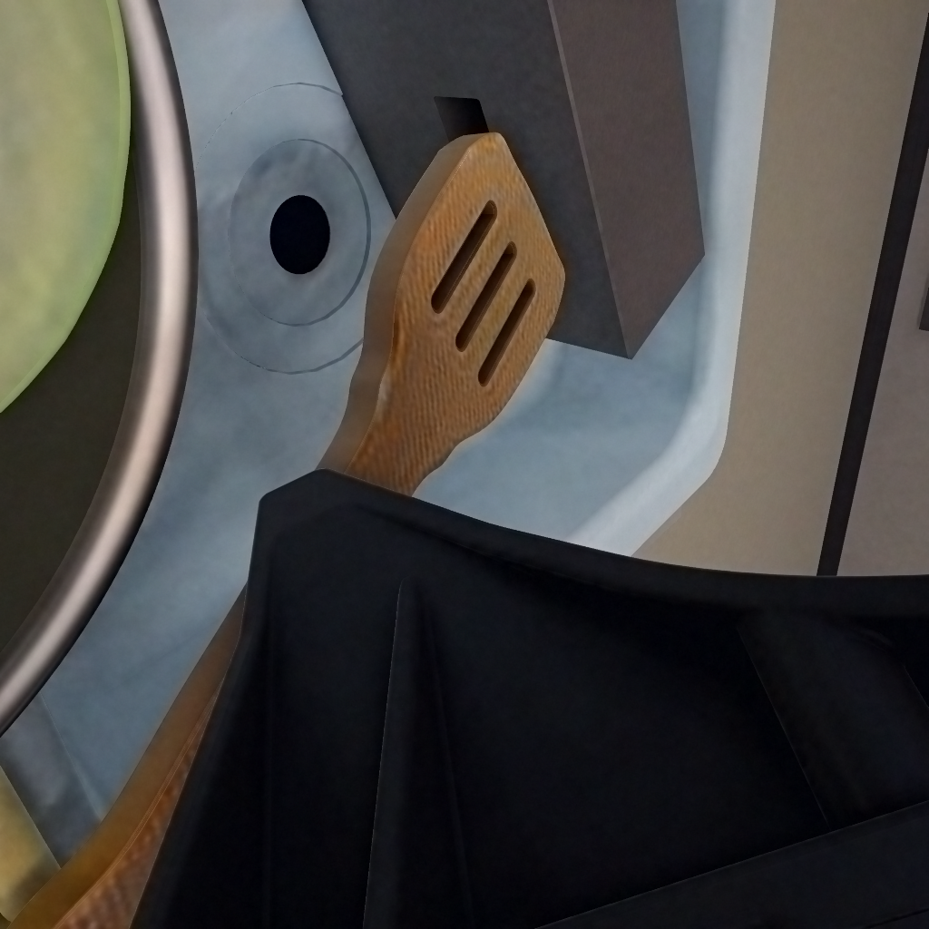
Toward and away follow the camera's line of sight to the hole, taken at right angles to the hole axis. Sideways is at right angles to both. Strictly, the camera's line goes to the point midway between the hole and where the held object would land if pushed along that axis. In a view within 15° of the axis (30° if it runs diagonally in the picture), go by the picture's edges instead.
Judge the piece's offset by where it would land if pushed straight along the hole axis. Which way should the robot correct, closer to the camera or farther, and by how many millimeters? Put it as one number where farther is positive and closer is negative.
+22.8 mm
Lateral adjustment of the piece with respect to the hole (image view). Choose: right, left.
Left
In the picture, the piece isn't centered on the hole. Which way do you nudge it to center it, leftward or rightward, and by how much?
Leftward, 6.6 mm
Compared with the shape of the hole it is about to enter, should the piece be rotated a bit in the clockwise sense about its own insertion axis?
Yes
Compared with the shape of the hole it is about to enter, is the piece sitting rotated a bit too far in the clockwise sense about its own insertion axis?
No
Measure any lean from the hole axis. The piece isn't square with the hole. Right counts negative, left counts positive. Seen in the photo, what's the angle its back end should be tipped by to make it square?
9°
